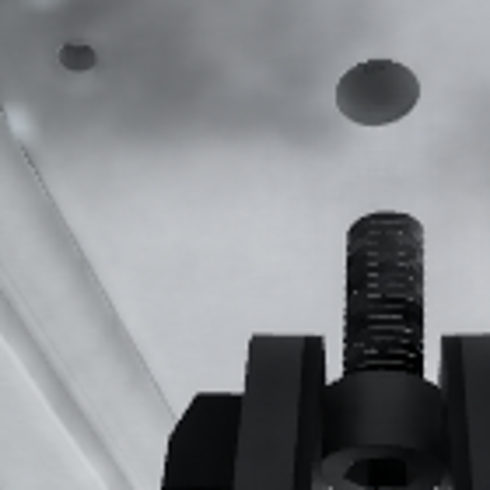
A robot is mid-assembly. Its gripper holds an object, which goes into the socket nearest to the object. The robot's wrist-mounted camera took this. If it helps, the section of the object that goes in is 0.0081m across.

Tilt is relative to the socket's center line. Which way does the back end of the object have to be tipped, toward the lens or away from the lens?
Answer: Toward the lens
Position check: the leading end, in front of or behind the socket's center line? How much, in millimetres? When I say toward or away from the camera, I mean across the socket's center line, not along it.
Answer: 8.7 mm behind
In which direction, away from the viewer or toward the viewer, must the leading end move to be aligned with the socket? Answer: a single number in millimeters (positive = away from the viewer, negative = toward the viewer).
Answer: -8.7
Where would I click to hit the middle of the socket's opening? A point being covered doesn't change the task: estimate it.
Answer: x=377, y=94
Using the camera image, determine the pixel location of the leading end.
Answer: x=385, y=232
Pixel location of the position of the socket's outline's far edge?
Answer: x=380, y=125
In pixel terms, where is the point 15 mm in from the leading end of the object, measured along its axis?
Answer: x=383, y=354
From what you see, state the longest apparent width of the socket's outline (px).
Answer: 83
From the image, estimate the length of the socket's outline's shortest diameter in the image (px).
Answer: 63
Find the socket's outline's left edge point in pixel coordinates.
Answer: x=335, y=100
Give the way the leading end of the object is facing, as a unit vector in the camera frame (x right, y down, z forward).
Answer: [0.04, -0.85, 0.52]
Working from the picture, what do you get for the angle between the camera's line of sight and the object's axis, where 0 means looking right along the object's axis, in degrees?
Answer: 54
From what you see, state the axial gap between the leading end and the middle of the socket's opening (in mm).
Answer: 12.2
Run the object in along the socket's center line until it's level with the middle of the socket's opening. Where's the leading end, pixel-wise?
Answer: x=375, y=153
